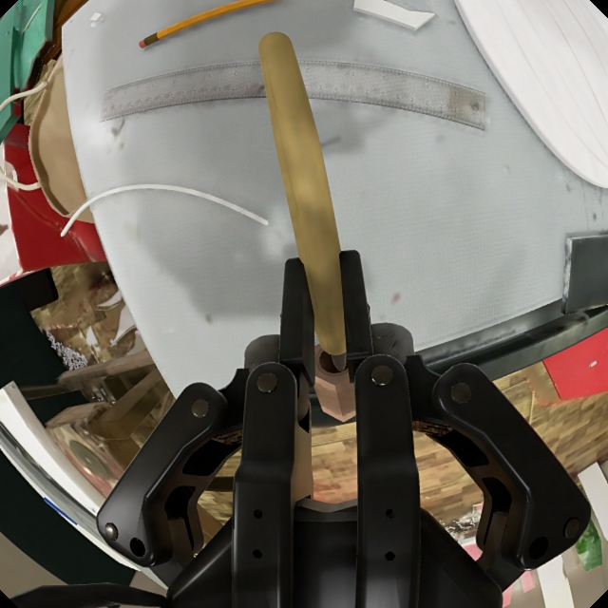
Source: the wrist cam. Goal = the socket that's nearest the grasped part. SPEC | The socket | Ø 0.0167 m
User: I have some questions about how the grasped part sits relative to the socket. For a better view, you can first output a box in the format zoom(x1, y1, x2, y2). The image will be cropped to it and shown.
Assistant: zoom(280, 260, 440, 420)
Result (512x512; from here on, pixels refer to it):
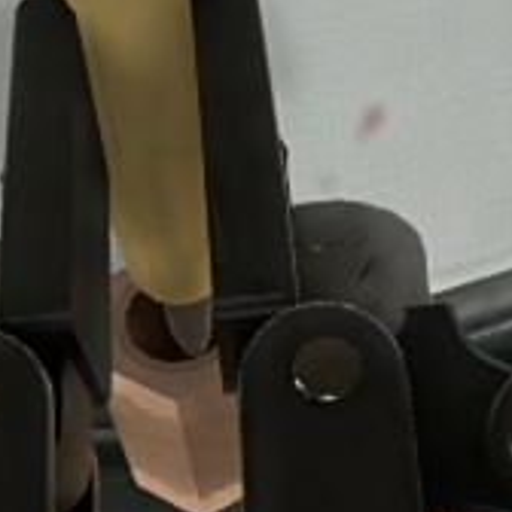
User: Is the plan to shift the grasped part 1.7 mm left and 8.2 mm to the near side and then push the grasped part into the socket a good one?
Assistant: No. That move goes the wrong way. Swing the grasped part's rear end 5 degrees to the near side, pivoting on its leading end. Move the grasped part 1.7 mm left and 8.2 mm to the far side. Then guide it straight in.
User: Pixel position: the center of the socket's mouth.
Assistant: [177, 316]
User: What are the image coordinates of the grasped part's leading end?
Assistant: [194, 346]
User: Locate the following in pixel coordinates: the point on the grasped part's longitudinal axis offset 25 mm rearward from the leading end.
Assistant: [175, 236]
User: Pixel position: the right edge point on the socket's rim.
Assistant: [230, 305]
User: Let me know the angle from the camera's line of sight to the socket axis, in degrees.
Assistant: 33
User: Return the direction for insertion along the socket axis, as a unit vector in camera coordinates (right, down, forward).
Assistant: [0.20, 0.68, 0.71]
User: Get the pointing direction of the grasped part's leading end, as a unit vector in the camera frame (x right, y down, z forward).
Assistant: [0.19, 0.73, 0.65]
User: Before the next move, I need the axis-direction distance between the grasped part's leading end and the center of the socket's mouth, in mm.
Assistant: 3.6
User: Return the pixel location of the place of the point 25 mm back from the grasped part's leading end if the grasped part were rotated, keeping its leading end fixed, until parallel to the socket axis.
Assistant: [176, 248]
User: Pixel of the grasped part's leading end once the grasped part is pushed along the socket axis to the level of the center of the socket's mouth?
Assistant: [196, 358]
